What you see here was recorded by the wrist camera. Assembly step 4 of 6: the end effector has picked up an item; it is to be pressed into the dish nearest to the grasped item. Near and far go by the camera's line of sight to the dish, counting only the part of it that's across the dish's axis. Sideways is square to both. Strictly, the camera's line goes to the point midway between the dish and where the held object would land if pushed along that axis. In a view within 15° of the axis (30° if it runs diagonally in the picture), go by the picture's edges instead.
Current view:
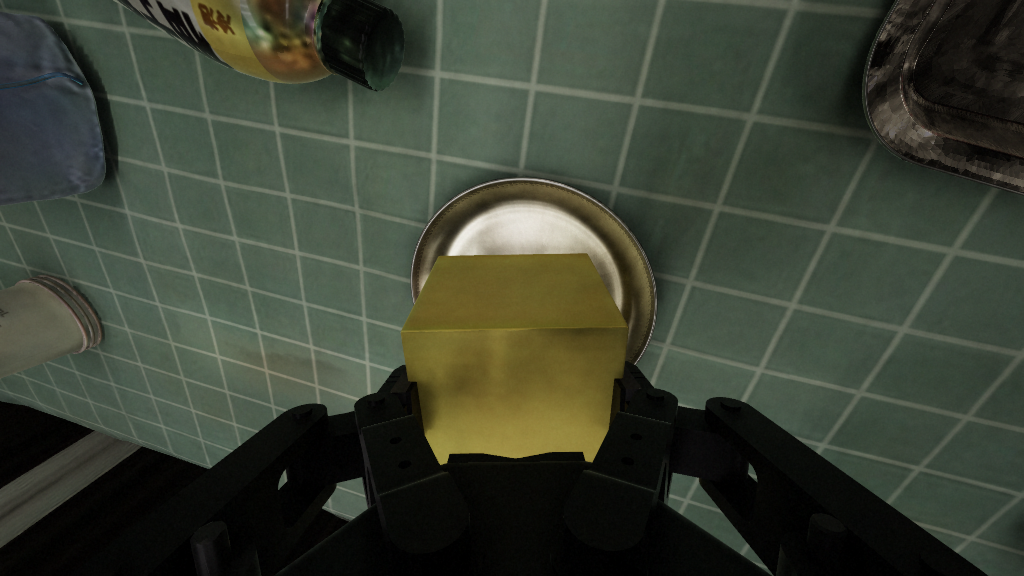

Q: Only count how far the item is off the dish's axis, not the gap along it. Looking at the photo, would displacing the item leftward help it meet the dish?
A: No
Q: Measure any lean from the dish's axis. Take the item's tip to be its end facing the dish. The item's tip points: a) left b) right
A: a
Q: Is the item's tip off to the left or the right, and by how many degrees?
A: The left, 13°
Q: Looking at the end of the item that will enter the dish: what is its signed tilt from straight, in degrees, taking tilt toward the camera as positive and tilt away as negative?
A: -6°
